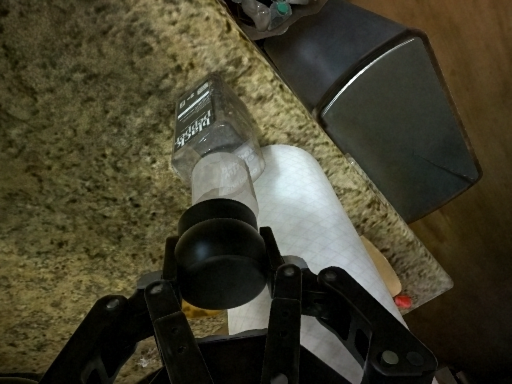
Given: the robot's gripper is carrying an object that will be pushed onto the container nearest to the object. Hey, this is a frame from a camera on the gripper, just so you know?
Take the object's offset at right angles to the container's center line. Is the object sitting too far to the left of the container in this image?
Yes
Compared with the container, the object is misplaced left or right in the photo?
Left
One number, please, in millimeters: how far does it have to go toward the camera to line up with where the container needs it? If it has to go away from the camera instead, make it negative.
+2 mm
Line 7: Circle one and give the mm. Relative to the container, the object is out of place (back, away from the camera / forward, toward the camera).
Back, away from the camera, 2 mm
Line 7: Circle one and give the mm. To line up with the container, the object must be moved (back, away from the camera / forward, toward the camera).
Forward, toward the camera, 2 mm
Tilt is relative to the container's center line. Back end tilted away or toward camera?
away
